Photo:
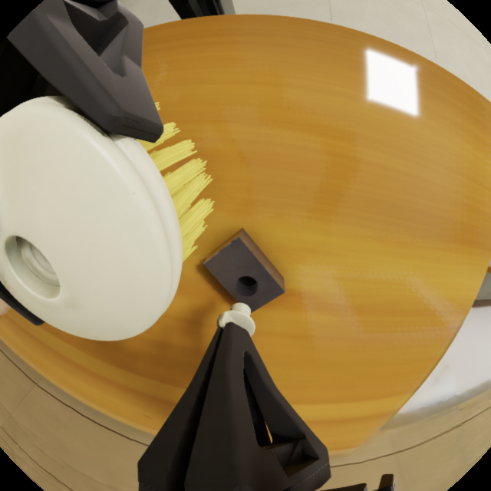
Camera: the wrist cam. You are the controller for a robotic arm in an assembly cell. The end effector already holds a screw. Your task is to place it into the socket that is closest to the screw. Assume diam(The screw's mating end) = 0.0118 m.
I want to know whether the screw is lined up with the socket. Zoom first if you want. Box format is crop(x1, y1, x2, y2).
crop(200, 250, 300, 350)
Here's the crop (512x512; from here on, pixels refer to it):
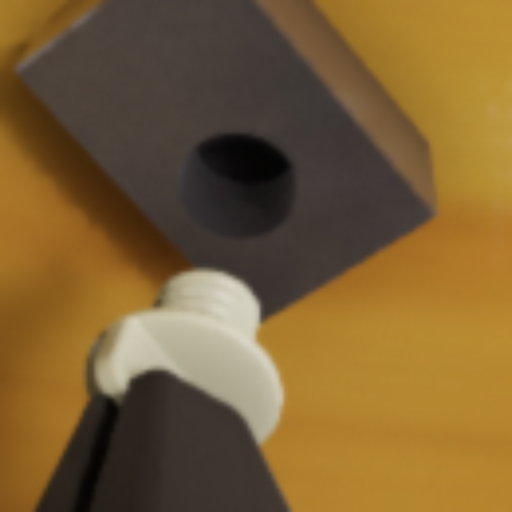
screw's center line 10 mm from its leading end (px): (193, 359)
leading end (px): (210, 305)
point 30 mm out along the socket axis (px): (207, 335)
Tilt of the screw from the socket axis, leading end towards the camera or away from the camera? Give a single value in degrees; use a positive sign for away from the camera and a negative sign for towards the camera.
-1
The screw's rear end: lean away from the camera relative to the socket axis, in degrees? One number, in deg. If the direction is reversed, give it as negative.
+1
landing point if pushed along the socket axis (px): (227, 226)
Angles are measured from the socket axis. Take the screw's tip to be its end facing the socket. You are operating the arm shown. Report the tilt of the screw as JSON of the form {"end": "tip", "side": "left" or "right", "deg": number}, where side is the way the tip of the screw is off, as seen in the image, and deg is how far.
{"end": "tip", "side": "right", "deg": 4}
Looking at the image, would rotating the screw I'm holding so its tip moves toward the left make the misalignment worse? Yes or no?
No
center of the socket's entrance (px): (236, 187)
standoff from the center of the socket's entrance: 17.0 mm
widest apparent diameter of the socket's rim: 121 px
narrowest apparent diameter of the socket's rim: 104 px
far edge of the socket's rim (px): (226, 237)
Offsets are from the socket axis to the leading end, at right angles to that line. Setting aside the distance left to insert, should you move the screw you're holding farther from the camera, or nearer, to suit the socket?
Nearer
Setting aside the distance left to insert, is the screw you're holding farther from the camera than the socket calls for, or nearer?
Farther
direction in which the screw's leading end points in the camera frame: [0.16, -0.32, 0.93]
